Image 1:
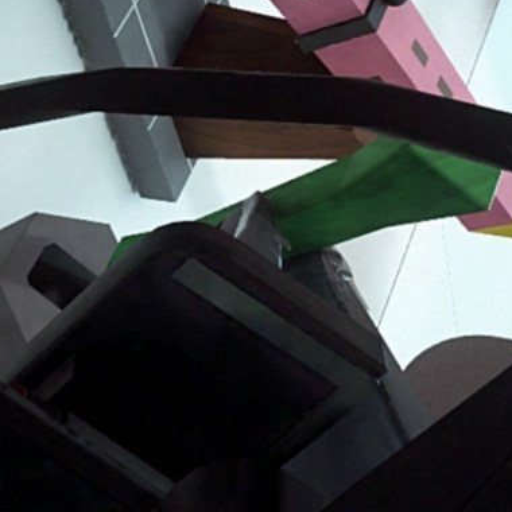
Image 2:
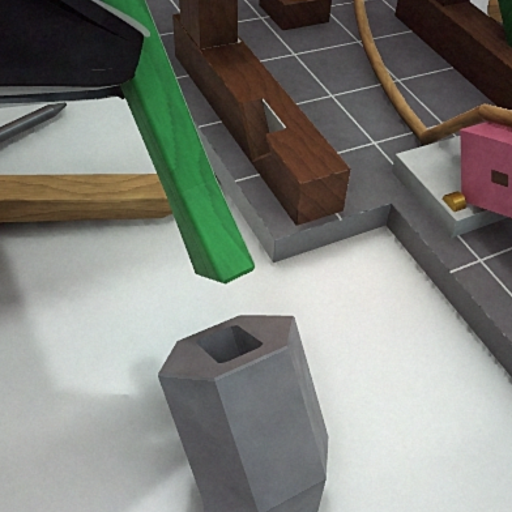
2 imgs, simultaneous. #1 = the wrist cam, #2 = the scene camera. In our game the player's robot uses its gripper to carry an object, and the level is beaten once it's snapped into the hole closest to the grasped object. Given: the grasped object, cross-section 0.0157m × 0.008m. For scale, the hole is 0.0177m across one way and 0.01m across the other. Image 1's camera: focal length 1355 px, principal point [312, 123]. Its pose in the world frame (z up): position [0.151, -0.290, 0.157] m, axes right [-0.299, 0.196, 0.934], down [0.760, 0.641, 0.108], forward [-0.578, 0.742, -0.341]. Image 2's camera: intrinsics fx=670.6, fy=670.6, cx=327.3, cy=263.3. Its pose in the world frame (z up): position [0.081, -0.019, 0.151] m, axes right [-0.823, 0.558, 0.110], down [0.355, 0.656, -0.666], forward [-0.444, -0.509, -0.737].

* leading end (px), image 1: [146, 275]
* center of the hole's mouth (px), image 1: [73, 288]
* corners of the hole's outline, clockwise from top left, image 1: [49, 238], [120, 294], [96, 337], [24, 281]
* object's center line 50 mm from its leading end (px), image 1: [305, 215]
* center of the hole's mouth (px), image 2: [228, 343]
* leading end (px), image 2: [226, 273]
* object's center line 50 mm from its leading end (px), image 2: [122, 20]
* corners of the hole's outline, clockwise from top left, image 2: [194, 341], [235, 324], [265, 344], [220, 364]
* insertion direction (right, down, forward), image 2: [0.24, 0.92, 0.29]
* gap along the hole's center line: 16 mm
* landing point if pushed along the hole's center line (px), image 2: [248, 344]
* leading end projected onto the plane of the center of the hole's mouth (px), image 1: [100, 293]
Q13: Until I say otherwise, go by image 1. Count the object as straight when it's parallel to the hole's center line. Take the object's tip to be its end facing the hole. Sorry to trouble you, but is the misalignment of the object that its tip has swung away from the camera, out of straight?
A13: Yes
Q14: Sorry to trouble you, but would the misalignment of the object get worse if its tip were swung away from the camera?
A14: Yes
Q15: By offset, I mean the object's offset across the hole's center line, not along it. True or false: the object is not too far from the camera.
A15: False
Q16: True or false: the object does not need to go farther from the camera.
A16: True
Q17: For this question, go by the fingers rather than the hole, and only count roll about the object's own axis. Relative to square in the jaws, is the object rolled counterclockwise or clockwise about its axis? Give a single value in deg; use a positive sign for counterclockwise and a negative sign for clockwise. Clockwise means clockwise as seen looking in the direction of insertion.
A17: +1
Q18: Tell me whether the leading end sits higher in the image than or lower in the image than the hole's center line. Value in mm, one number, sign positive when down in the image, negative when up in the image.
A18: +3
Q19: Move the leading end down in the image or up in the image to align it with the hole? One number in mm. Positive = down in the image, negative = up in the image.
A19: -3
